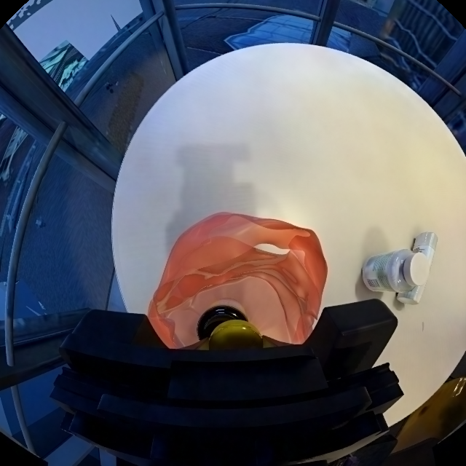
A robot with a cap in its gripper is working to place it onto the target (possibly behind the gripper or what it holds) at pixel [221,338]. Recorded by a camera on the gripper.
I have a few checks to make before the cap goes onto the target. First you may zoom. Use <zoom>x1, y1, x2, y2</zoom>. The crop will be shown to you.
<zoom>200, 290, 300, 390</zoom>
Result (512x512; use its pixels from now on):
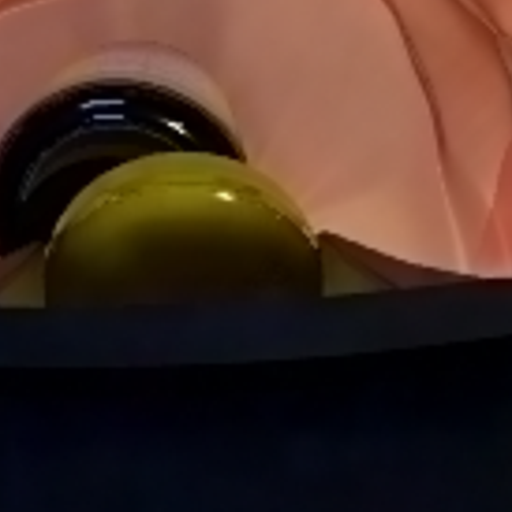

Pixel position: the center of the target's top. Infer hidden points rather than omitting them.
[110, 249]

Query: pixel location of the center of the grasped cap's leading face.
[183, 274]

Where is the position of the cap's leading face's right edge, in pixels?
[317, 282]

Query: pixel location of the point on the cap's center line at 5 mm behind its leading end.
[183, 288]

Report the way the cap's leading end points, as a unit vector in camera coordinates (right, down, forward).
[0.00, 0.07, 1.00]

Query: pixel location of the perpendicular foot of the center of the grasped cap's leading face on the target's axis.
[104, 274]

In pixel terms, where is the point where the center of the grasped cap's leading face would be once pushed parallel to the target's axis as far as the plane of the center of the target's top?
[182, 249]

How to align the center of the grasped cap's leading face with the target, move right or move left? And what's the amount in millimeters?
Left, 11.4 mm

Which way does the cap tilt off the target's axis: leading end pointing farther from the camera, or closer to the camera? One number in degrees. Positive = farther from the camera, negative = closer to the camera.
-8

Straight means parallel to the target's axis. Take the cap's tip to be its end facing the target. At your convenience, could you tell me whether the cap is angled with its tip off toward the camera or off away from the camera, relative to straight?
Toward
